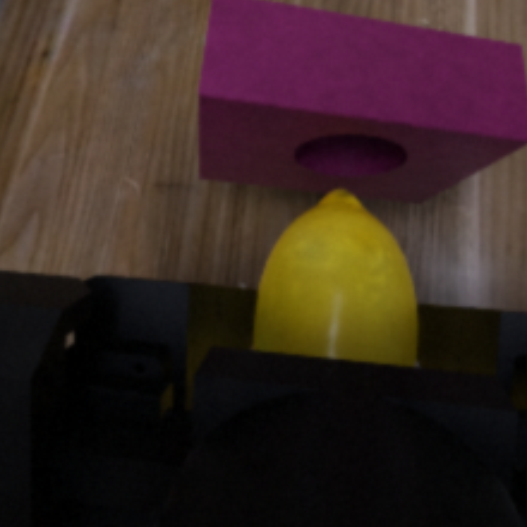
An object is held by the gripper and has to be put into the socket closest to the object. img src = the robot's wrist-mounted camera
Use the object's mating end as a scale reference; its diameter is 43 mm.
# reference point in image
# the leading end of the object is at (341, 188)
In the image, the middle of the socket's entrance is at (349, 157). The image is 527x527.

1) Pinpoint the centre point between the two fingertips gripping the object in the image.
(340, 307)

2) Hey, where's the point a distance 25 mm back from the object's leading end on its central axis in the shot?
(337, 252)

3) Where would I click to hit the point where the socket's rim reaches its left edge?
(293, 156)

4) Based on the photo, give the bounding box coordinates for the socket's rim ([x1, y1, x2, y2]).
[293, 134, 407, 176]

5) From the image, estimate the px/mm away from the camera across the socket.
0.9

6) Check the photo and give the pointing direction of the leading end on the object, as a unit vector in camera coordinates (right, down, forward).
[0.08, -0.95, 0.31]

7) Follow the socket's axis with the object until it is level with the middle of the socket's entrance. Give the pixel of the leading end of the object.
(341, 161)

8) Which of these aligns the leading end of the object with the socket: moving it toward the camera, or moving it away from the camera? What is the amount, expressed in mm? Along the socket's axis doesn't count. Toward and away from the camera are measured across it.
Can't tell exactly from this view: somewhere between 8.0 mm toward and 3.0 mm away. I'd look again from closer, or from another side.

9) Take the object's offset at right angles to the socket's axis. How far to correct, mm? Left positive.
-3.1 mm

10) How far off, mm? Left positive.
3.1 mm

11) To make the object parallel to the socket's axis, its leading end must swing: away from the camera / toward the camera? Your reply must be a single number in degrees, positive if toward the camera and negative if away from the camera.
-2

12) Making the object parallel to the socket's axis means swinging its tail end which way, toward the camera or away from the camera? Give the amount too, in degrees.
2° toward
